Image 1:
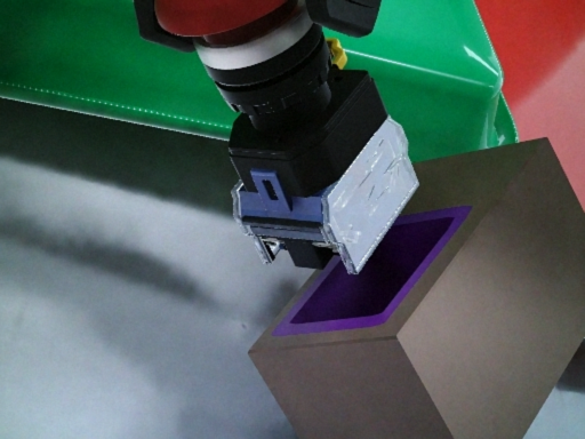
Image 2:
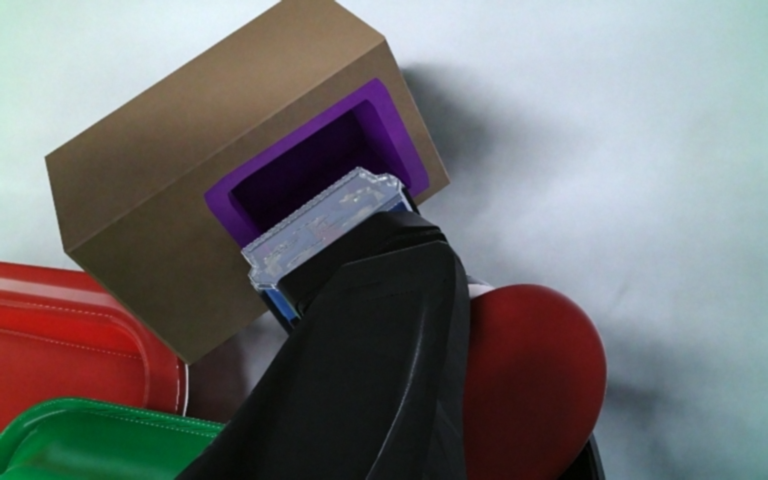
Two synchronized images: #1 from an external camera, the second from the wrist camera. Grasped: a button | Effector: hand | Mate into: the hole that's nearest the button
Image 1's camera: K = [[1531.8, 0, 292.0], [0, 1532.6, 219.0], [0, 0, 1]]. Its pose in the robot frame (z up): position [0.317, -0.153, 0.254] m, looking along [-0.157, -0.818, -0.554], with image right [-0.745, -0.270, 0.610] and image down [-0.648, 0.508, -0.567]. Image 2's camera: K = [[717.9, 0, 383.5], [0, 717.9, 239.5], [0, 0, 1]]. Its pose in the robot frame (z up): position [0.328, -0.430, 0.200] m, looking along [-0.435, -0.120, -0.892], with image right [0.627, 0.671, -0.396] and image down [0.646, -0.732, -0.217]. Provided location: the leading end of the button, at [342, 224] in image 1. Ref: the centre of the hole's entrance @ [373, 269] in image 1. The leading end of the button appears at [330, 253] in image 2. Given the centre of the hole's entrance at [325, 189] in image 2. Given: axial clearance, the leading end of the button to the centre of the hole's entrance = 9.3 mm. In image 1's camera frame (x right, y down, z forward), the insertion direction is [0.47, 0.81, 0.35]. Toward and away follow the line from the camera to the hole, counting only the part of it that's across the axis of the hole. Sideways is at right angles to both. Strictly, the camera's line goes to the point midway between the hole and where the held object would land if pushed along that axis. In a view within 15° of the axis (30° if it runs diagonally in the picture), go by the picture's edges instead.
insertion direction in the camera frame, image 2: [-0.44, -0.52, 0.73]
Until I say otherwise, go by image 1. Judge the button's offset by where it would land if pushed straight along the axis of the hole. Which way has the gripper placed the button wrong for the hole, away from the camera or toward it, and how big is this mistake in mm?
Away from the camera, 11.9 mm.
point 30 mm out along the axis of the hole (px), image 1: [315, 166]
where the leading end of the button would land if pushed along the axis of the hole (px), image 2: [315, 232]
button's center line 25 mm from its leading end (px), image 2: [375, 293]
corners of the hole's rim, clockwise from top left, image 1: [364, 230], [458, 215], [382, 314], [286, 325]
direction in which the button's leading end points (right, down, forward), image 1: [0.35, 0.75, 0.55]
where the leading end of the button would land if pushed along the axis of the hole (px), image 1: [359, 255]
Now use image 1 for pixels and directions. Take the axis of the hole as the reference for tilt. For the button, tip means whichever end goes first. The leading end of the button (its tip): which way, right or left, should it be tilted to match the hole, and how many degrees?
Right, 4.4°
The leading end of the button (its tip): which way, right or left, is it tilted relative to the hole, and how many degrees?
Left, 4.4°
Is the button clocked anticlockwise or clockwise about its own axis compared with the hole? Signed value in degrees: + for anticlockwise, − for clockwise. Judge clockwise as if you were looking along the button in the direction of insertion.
-2.3
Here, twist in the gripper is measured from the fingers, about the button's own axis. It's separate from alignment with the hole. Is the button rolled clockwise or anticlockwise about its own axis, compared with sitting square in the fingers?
clockwise
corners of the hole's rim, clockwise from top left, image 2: [222, 193], [368, 94], [414, 185], [286, 275]
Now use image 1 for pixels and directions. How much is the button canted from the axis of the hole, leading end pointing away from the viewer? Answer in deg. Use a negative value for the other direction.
13.0
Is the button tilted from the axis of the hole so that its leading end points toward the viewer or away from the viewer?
away
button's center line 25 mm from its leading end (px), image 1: [306, 144]
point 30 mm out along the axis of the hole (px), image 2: [380, 258]
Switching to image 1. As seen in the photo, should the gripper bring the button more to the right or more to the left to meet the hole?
It should bring it more to the right.
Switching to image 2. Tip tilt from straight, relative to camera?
12.0° away from the camera.
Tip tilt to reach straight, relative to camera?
12.0° toward the camera.
